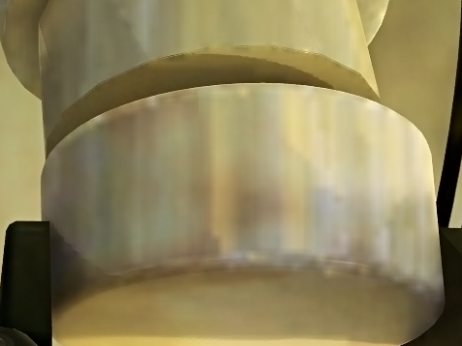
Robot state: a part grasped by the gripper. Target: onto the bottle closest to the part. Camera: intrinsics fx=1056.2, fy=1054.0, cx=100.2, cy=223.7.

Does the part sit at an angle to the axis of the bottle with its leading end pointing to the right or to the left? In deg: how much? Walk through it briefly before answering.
Leading end at [231, 172]
20 mm back along its center line: [238, 289]
If it were straight, that would be at [249, 283]
The difference has a component of 12.3 px to the left
At about 6.53 px/mm, that's 12.3 / 6.53 = 1.9 mm
Its rear end leans asin(1.9 / 20) = 5° that way, so its leading end points to the right
Answer: 5° right
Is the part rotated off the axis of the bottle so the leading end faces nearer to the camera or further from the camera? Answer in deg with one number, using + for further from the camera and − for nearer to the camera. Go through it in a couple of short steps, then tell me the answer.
If it were straight, the part would be seen about 61° from end-on
It's seen about 66° from end-on
Its rear end leans 66 - 61 = 5° further from the camera, so its leading end points nearer to the camera
Answer: -5
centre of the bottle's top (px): [212, 149]
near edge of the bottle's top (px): [195, 49]
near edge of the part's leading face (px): [216, 79]
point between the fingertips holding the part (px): [231, 267]
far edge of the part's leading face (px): [242, 238]
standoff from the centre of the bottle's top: 5.0 mm
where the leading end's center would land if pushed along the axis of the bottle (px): [227, 145]
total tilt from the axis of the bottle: 8°
